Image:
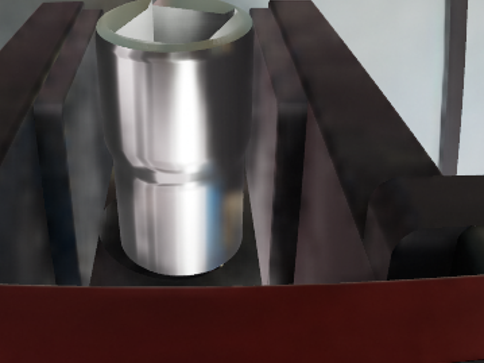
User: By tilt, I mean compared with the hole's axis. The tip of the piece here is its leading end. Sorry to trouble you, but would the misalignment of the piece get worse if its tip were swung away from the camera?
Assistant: No

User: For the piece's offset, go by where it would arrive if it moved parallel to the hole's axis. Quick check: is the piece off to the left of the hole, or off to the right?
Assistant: It's off to the right.

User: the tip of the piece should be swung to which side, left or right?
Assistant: left

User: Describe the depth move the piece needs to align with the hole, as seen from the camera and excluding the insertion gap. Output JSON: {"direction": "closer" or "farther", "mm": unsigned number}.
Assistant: {"direction": "farther", "mm": 5.3}

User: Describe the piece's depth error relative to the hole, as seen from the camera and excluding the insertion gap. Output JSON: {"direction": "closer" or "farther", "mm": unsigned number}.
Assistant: {"direction": "closer", "mm": 5.3}
